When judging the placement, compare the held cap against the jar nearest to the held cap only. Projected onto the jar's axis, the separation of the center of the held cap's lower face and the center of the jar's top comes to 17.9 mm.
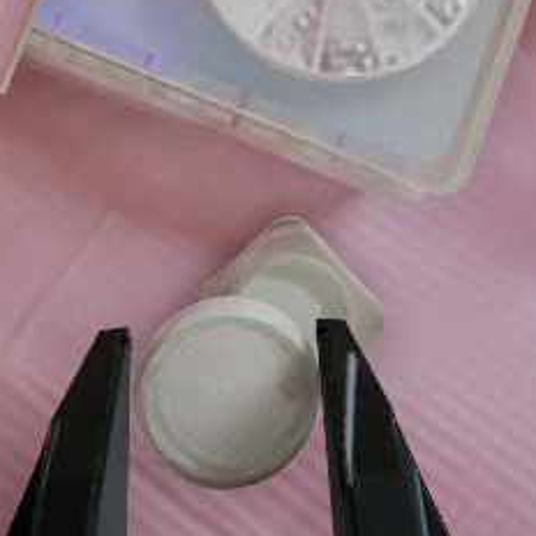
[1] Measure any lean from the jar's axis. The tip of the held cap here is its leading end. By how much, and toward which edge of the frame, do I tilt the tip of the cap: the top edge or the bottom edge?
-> 10° toward the bottom edge

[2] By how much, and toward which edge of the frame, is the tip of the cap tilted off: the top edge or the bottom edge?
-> 10° toward the top edge

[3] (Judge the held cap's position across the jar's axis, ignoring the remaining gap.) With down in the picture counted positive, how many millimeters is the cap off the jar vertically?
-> 6 mm

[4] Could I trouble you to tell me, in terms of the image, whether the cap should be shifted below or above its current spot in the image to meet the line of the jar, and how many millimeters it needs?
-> Above, 6 mm
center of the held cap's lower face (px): (228, 383)
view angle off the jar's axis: 12 degrees

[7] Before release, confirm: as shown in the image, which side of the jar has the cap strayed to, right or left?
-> Left

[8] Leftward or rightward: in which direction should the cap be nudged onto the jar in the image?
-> Rightward
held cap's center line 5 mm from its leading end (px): (227, 398)
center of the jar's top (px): (289, 322)
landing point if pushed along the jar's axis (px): (229, 355)
